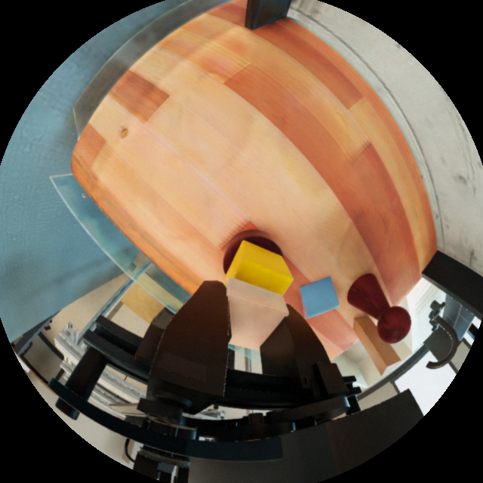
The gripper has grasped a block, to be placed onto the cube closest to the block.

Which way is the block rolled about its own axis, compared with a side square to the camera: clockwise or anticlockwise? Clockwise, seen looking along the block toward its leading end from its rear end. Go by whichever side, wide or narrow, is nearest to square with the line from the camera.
clockwise

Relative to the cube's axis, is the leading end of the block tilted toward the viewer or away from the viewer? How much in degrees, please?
away, 1°

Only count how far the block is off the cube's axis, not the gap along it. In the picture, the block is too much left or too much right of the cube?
Too much left

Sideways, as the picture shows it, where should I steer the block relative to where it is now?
Further right

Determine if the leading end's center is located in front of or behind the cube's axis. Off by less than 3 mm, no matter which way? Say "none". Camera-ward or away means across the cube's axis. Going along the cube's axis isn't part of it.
behind

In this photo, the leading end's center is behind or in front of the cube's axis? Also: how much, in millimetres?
behind, 5.4 mm

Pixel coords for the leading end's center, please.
(244,307)

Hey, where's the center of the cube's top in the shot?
(257,291)

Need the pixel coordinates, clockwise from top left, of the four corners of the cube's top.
(243,258), (295,278), (268,317), (221,302)

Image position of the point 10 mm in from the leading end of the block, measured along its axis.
(245,321)

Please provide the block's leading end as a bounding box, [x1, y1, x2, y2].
[209, 275, 282, 331]

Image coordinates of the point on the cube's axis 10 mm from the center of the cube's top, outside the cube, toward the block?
(259,304)

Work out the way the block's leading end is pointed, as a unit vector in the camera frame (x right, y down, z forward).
[-0.02, -0.31, 0.95]

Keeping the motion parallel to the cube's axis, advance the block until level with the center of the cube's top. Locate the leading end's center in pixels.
(244,301)
